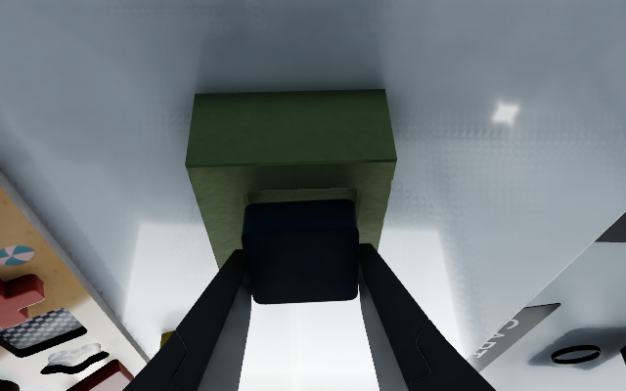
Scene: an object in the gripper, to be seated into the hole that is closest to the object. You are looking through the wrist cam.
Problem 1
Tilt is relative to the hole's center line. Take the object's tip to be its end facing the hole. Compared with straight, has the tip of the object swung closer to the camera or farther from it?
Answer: farther

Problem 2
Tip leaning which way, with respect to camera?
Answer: Away from the camera.

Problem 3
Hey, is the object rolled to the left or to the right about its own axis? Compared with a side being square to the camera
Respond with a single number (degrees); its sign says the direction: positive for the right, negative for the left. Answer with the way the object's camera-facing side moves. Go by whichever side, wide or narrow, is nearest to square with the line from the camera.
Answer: -3

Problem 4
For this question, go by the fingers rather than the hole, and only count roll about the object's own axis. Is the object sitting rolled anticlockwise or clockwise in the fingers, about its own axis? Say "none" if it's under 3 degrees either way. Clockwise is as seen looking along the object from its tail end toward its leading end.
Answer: none

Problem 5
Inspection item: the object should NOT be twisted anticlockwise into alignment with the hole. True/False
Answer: True

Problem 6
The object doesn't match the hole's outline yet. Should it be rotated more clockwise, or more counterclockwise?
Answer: It should be rotated more clockwise.

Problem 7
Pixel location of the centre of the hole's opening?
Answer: (303, 221)

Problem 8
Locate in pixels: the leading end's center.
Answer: (302, 239)

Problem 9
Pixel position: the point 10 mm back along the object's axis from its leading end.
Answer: (302, 264)

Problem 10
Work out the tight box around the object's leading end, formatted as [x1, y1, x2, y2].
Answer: [242, 197, 355, 275]

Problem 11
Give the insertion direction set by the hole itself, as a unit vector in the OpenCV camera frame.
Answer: [-0.04, -0.81, 0.58]

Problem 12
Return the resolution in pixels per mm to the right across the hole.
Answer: 3.3

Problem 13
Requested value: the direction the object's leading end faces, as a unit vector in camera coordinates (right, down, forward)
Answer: [-0.02, -0.66, 0.75]

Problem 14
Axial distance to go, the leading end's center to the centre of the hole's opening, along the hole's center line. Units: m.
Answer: 0.0061 m

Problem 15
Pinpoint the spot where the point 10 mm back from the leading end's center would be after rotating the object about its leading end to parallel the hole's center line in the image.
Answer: (303, 268)

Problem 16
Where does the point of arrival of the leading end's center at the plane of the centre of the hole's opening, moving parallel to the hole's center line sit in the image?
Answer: (302, 222)
